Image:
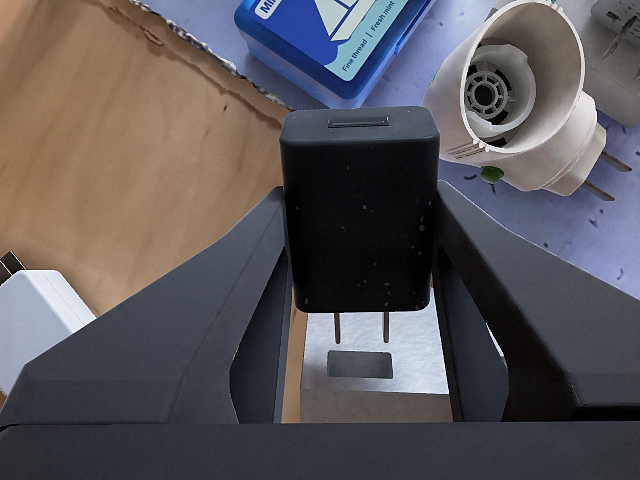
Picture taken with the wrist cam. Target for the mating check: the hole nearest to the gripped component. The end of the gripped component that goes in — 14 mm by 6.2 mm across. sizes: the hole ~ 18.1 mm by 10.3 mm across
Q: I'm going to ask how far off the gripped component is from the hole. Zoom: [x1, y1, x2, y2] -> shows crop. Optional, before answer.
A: [160, 90, 460, 390]
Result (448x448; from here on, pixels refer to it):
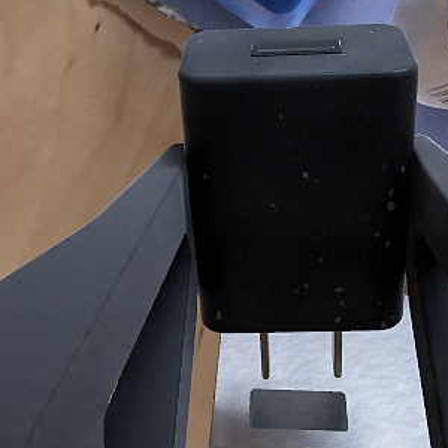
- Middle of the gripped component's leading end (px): (301, 368)
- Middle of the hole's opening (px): (298, 409)
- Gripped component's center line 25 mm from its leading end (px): (299, 251)
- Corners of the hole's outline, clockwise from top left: (250, 388), (345, 391), (348, 431), (248, 427)
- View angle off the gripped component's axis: 48 degrees
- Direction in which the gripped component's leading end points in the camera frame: [0.05, 0.85, 0.53]
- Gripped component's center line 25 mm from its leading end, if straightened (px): (308, 251)
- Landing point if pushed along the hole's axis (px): (298, 411)

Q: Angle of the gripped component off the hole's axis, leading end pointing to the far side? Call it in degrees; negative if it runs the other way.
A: 1

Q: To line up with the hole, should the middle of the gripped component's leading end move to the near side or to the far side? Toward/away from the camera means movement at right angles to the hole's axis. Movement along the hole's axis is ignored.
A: Far side

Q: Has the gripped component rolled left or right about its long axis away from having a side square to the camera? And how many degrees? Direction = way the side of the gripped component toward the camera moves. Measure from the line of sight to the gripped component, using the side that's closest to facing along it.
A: 1 degree right
